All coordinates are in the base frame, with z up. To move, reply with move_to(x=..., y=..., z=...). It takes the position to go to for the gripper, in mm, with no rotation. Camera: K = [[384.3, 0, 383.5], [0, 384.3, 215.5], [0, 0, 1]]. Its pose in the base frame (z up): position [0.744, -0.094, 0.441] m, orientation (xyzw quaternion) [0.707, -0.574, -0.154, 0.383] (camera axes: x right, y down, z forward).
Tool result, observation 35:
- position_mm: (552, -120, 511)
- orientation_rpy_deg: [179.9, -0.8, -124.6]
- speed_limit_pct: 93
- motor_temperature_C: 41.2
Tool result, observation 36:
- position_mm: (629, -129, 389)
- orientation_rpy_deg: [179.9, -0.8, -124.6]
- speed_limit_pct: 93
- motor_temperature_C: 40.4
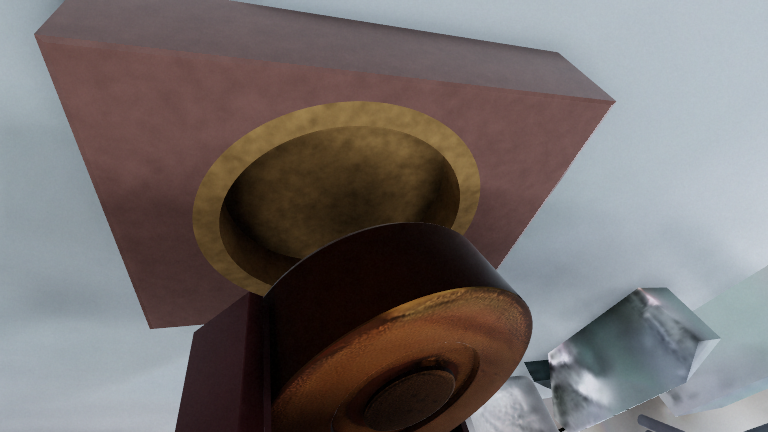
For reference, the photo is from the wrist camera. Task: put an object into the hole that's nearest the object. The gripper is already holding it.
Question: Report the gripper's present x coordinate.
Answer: 629

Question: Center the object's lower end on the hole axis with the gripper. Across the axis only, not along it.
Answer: move_to(x=636, y=-125, z=389)

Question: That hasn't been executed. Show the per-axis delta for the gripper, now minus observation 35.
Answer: (77, -9, -122)
